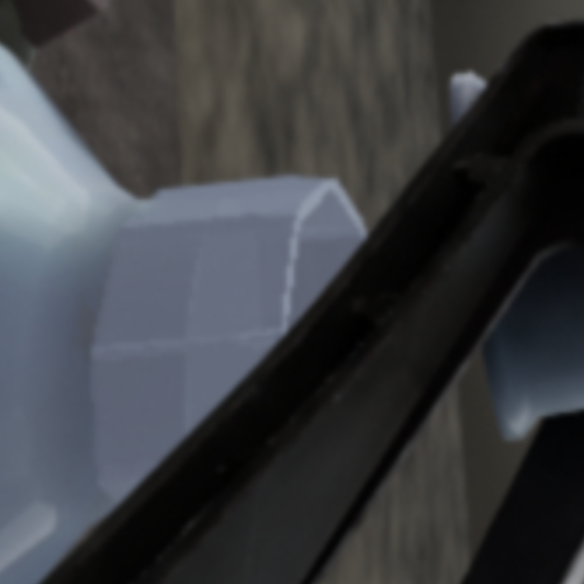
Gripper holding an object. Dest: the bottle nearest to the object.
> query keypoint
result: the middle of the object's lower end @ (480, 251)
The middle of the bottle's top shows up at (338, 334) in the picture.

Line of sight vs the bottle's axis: 73 deg
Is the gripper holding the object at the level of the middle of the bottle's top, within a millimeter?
No
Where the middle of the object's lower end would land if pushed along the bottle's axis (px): (358, 264)
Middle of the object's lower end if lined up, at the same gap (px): (470, 321)
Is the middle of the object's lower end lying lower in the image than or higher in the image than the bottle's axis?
Higher
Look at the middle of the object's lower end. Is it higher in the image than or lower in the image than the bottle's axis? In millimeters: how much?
6 mm higher
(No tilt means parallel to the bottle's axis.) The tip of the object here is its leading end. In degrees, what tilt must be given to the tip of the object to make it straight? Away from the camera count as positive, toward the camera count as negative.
+6°
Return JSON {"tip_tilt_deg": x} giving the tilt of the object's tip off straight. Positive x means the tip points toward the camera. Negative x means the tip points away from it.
{"tip_tilt_deg": 6}
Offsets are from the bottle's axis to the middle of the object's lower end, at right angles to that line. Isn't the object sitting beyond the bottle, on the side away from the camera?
Yes
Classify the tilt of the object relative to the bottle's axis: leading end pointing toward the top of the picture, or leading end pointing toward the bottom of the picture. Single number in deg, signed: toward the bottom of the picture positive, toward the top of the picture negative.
4
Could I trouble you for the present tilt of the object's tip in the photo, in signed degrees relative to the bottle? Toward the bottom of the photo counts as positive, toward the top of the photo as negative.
+4°
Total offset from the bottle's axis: 10 mm
